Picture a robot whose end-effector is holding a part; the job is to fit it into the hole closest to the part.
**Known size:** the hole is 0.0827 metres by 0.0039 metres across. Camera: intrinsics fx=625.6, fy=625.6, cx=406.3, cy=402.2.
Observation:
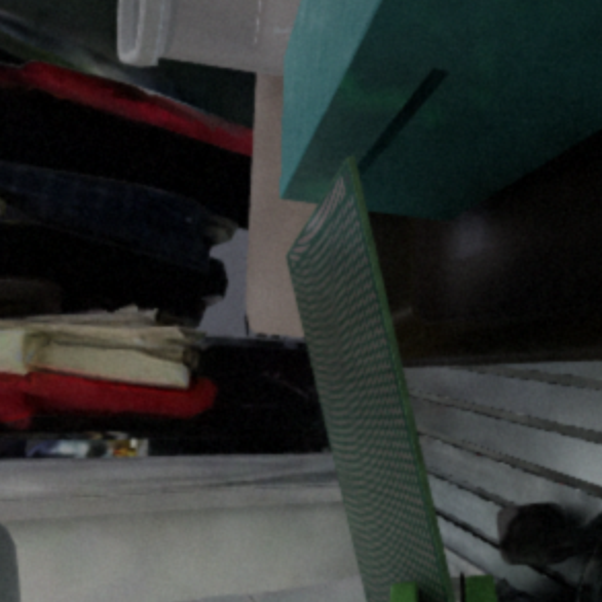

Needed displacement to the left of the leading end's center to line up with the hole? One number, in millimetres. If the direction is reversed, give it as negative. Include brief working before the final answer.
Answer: Leading end at (312,216), hole at (383,141)
Gap along the axis ≈ 21.5 mm
Pushed straight in, it lands at (315,135)
Its miss has a component of 68.8 px to the left
Scale that way ≈ 3.76 px/mm
Offset = 68.8 / 3.76 = 18.3 mm
=> -18.3

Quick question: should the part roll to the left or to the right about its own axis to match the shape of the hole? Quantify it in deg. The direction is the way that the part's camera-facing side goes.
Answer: 1 degree left

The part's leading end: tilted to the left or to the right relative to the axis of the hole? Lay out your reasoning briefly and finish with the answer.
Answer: Leading end at (312,216)
50 mm back along its center line: (354,399)
If it were straight, that would be at (306,403)
The difference has a component of 48.5 px to the right
At about 3.73 px/mm, that's 48.5 / 3.73 = 13.0 mm
Its rear end leans asin(13.0 / 50) = 15° that way, so its leading end points to the left
=> Left

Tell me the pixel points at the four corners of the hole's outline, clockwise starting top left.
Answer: (433,68), (450,71), (353,186), (341,184)

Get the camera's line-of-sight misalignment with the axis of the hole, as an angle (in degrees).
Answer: 69

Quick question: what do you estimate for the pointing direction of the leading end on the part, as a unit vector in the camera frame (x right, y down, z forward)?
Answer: [-0.22, -0.97, -0.05]

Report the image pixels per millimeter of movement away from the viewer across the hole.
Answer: 1.4

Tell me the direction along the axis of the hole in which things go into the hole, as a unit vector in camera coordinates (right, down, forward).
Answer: [0.04, -1.00, -0.03]

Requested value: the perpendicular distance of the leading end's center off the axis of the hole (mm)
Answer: 18.3
